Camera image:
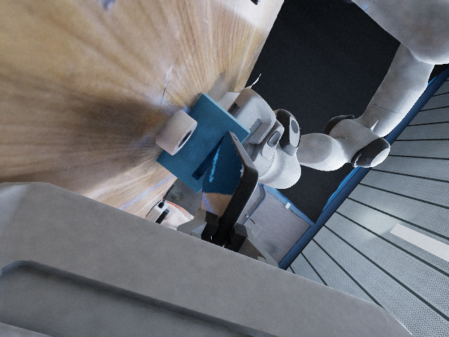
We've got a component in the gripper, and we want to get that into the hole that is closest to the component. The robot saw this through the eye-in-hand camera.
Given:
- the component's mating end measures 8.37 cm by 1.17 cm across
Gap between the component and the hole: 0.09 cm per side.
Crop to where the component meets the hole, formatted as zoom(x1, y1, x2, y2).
zoom(70, 60, 250, 240)
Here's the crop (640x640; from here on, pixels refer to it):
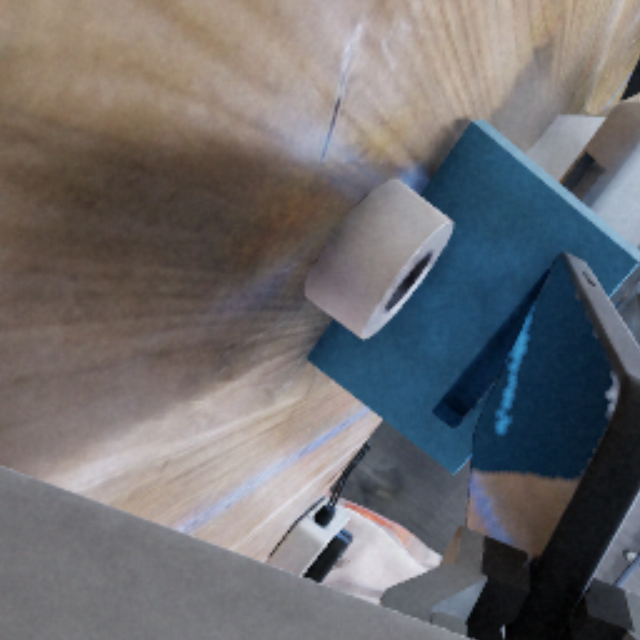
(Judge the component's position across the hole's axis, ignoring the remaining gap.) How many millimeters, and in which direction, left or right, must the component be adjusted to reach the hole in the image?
15 mm, left
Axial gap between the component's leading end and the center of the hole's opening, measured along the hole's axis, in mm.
Hard to tell from this far: about 0 to 31 mm. A closer look would help.
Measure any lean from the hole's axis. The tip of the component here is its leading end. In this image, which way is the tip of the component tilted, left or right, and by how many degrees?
Left, 13 degrees
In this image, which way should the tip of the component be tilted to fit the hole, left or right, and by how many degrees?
Right, 13 degrees
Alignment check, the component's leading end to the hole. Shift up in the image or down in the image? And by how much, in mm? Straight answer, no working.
Down, 8 mm
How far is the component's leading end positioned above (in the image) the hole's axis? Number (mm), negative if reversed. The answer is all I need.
8
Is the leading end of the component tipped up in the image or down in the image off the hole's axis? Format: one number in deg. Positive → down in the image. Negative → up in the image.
2
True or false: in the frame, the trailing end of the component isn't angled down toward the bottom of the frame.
True
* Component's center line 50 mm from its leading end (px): [532, 387]
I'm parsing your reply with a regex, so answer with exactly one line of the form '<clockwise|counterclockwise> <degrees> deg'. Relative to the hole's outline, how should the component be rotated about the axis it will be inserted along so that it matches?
clockwise 13 deg
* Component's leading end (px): [527, 347]
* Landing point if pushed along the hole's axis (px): [533, 337]
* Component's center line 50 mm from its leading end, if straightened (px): [498, 391]
